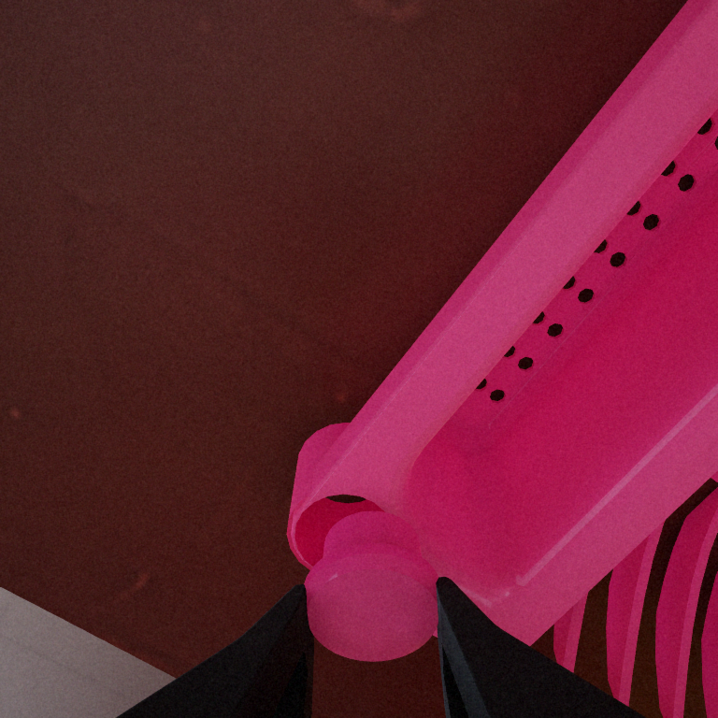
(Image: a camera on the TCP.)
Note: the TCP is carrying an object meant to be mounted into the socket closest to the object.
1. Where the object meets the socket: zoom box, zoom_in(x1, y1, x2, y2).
zoom_in(220, 410, 510, 700)
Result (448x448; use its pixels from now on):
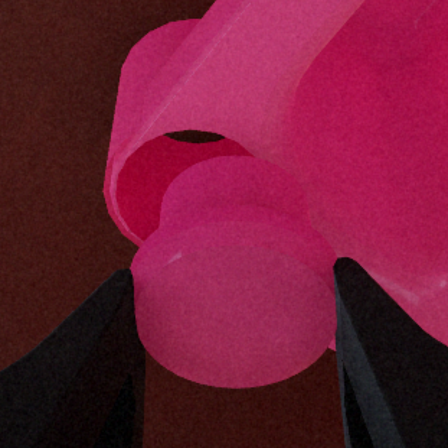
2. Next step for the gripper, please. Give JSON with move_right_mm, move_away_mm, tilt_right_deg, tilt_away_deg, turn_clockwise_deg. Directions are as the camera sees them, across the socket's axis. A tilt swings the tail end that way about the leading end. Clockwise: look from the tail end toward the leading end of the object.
{"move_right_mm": -6.5, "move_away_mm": 2.3, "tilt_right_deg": 0, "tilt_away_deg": -6, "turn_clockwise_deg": 0}
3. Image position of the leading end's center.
[234, 212]
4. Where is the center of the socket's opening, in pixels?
[192, 194]
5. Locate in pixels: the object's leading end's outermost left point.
[160, 211]
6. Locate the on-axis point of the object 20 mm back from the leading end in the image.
[236, 319]
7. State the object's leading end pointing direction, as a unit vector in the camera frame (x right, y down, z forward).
[0.01, -0.49, 0.87]
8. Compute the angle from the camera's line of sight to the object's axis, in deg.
44°
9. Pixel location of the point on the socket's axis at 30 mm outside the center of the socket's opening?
[187, 337]
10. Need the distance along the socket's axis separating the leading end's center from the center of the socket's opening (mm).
7 mm
